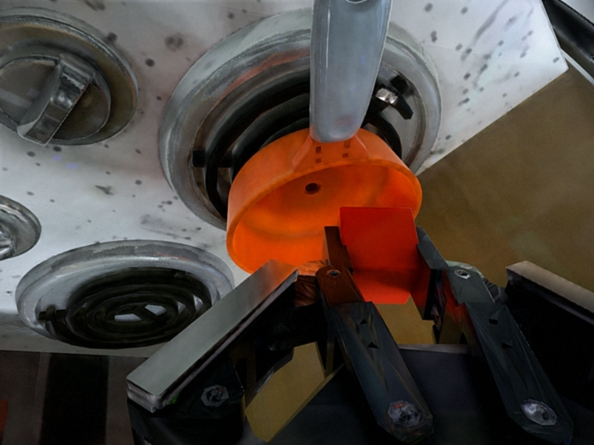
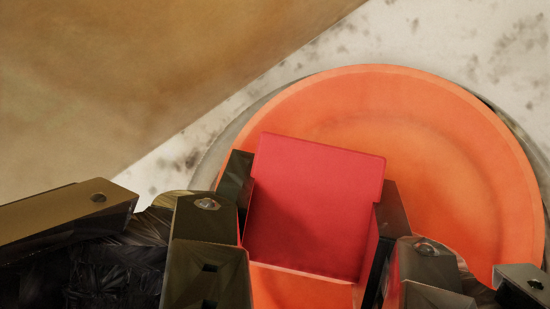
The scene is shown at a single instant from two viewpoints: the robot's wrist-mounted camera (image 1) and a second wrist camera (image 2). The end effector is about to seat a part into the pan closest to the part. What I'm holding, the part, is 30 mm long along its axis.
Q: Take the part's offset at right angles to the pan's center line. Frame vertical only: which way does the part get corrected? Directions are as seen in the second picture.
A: Toward the top
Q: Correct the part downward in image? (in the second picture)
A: No
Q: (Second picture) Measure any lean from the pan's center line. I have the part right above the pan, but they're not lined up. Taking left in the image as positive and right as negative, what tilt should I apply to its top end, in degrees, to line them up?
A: 13°
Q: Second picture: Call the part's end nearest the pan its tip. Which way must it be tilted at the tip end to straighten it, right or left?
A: right
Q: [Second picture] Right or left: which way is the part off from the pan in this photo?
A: It's off to the left.
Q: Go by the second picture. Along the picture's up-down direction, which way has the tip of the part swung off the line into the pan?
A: Upward
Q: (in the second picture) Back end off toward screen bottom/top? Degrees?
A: Toward screen bottom, 4°
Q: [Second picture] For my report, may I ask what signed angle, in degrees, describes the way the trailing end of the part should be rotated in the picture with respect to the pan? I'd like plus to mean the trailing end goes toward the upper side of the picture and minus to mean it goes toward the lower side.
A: +4°
